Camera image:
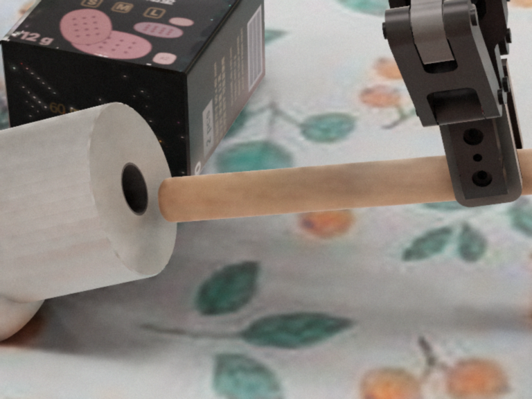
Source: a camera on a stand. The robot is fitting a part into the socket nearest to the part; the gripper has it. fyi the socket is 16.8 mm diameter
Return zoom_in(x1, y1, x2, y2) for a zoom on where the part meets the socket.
zoom_in(90, 50, 340, 300)
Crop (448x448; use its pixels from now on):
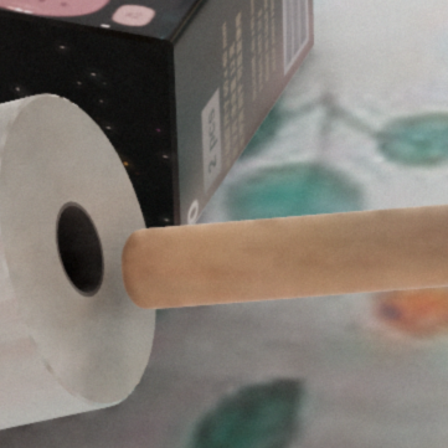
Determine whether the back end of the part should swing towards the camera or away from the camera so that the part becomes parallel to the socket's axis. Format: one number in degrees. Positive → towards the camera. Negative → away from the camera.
12
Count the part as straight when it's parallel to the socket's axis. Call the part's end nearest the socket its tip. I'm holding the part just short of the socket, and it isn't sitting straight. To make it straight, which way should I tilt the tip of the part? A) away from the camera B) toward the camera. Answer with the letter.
A
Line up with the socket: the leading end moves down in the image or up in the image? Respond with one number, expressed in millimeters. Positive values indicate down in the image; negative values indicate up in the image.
-5.8
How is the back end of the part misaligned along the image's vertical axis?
Tilted down
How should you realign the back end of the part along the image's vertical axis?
Tilt it up
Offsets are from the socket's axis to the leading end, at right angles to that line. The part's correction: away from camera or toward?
Toward the camera.
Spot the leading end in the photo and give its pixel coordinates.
(123, 270)
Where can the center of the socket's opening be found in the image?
(80, 249)
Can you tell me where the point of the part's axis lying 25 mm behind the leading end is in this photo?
(250, 260)
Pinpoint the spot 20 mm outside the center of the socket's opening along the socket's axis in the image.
(172, 227)
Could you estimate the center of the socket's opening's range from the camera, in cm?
70.5 cm
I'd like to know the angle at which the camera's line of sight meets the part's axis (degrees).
76
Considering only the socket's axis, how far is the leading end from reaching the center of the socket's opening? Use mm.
3.4 mm
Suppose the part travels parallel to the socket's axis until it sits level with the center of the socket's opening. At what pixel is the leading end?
(107, 274)
